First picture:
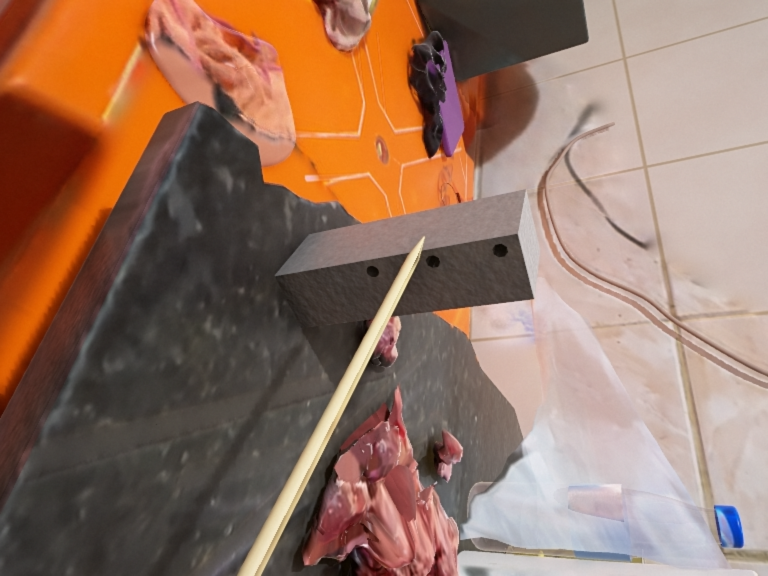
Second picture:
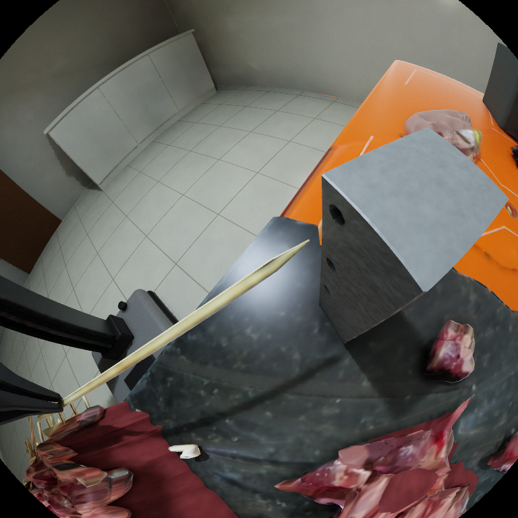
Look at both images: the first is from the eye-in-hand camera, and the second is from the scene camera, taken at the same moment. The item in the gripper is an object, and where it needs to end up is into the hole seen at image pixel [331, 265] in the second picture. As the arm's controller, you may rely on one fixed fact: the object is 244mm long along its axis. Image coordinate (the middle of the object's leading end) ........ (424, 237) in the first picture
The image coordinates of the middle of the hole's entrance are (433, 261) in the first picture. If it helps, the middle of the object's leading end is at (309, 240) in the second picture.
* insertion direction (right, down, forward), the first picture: [0.28, -0.55, 0.79]
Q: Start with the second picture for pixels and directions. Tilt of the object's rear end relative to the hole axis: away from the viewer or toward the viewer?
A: away
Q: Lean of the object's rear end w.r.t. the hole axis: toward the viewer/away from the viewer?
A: away
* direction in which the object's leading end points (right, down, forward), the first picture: [0.33, -0.60, 0.73]
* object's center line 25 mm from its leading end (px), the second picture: (252, 279)
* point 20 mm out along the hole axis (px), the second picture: (281, 295)
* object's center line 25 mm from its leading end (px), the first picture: (405, 272)
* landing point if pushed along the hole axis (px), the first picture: (424, 235)
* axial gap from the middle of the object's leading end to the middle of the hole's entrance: 1.0 mm
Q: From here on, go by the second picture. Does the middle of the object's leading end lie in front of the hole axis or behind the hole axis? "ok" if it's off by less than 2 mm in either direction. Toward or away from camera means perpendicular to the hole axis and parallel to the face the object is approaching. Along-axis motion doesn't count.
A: behind
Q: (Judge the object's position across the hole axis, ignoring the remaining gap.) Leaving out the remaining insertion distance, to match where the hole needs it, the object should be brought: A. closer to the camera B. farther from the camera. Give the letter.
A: A
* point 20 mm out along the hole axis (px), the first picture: (422, 287)
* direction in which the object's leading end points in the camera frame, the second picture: [0.82, -0.57, -0.03]
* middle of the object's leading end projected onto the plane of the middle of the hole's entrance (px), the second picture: (311, 238)
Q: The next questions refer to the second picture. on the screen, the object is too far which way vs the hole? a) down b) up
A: b
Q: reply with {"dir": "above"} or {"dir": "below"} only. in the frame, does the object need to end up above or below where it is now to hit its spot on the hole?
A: {"dir": "below"}
